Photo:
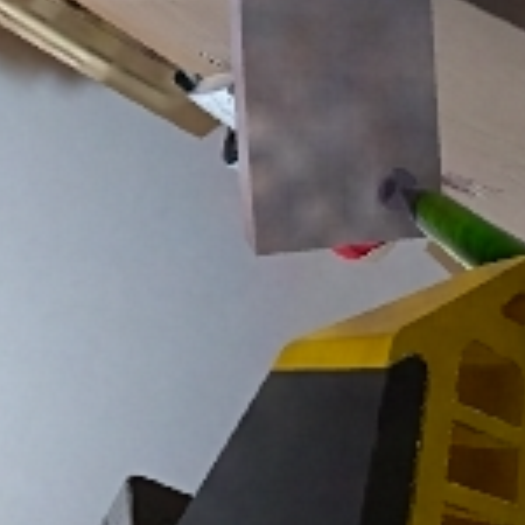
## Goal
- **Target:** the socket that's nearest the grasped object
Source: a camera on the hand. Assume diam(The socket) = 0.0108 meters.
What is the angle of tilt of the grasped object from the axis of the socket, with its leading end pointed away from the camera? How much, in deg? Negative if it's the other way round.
-3
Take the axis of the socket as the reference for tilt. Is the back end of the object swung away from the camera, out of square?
Yes
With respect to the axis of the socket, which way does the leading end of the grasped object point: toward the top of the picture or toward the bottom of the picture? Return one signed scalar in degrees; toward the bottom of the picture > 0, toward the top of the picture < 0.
-7
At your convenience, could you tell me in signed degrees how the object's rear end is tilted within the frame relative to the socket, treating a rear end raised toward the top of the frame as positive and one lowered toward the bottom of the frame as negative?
-7°
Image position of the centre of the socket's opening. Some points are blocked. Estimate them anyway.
(397, 189)
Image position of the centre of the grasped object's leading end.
(404, 190)
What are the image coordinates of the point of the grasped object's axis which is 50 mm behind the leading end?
(487, 251)
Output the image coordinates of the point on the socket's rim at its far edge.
(417, 196)
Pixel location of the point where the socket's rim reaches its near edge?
(377, 183)
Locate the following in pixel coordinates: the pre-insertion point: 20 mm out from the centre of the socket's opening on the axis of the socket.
(424, 198)
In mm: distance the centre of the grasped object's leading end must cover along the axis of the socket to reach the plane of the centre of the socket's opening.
Hard to tell from this far: probably 0 to 11 mm. A closer look would help.
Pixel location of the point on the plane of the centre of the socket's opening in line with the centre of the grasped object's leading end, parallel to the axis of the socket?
(397, 188)
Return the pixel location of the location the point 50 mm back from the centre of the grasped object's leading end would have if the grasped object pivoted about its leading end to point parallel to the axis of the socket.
(487, 217)
